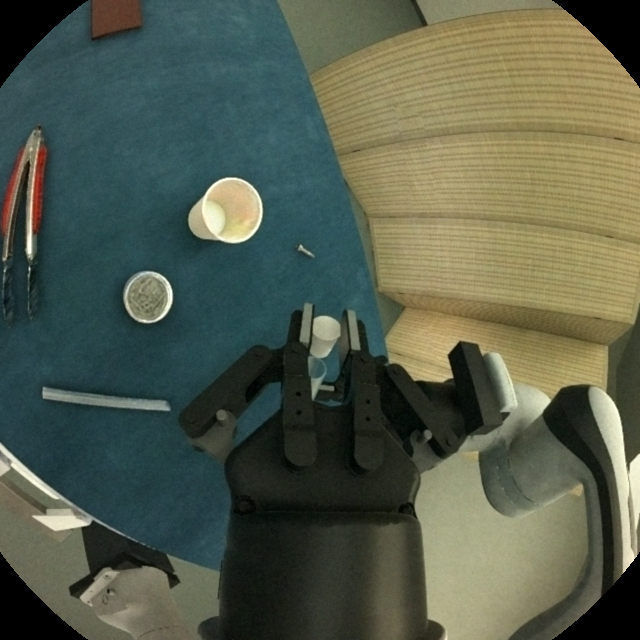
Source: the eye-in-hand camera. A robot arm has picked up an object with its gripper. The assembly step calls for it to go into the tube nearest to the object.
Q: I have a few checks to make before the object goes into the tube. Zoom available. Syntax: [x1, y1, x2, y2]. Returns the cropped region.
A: [290, 300, 390, 400]
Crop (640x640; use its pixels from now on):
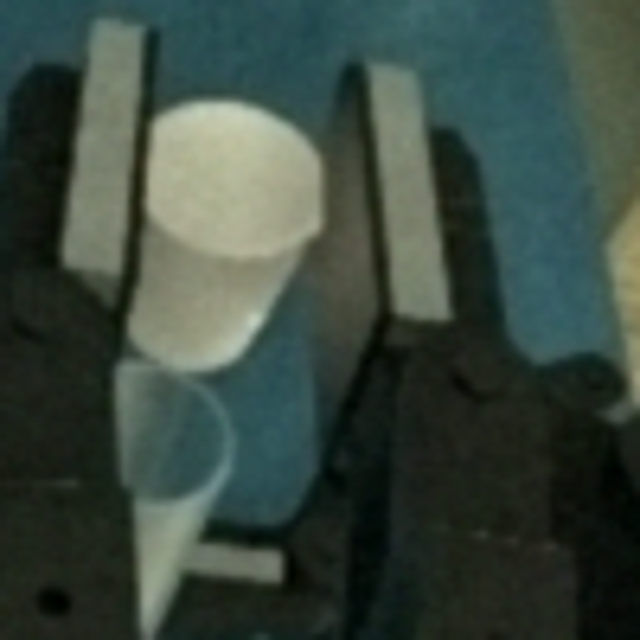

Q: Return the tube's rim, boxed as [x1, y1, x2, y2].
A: [70, 367, 223, 498]

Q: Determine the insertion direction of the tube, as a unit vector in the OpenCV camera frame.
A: [-0.21, 0.66, 0.72]

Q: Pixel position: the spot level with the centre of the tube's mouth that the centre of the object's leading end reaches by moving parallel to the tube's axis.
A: (160, 389)

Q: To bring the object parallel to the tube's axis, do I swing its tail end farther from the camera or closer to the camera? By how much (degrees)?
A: farther, 2°

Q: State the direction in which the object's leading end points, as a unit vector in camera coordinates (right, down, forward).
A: [-0.18, 0.65, 0.74]

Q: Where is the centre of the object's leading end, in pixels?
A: (185, 317)

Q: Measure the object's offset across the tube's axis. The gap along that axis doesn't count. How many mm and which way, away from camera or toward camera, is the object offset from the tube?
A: 6.4 mm away from the camera.

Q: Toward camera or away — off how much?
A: 6.4 mm away from the camera.

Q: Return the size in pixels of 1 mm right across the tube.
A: 8.4

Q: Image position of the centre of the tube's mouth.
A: (148, 431)

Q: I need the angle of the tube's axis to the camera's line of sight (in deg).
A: 34°

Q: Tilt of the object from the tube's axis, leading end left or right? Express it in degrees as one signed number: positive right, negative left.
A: 1

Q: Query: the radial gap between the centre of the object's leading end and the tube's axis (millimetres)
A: 6.5 mm
